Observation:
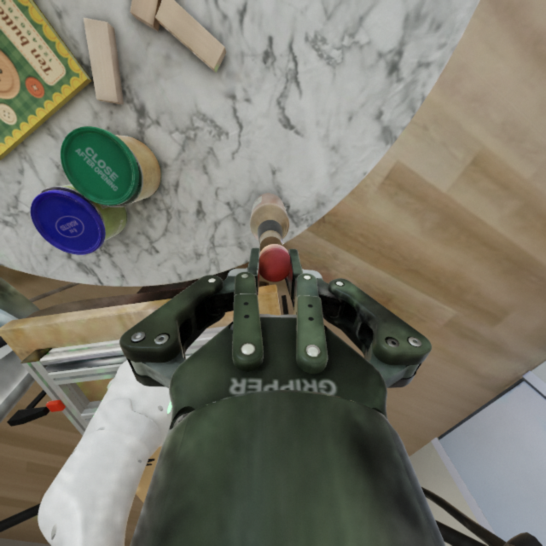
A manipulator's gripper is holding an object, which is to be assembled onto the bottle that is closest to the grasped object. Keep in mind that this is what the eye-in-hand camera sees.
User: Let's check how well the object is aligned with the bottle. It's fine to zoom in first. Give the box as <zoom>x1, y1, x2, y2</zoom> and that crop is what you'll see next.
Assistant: <zoom>230, 190, 330, 290</zoom>
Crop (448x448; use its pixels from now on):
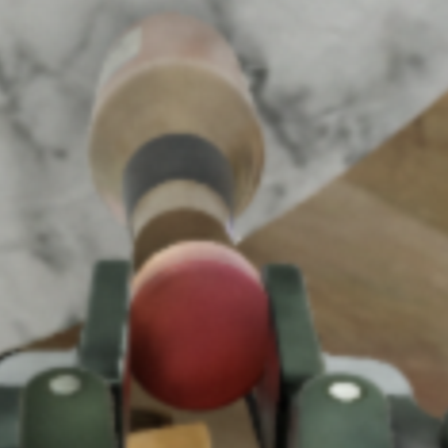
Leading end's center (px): [196, 311]
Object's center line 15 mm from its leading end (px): [201, 334]
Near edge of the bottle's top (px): [179, 207]
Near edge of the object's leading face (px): [190, 240]
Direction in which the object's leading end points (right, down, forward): [-0.04, -0.30, 0.95]
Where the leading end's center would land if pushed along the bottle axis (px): [190, 245]
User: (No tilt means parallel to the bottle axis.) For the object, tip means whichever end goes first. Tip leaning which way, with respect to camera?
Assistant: Away from the camera.
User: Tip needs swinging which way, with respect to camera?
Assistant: Toward the camera.
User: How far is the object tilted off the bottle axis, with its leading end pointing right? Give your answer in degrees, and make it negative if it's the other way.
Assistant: -1
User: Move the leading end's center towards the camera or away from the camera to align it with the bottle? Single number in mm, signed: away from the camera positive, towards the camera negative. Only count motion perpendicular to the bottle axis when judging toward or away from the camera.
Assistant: 2.5
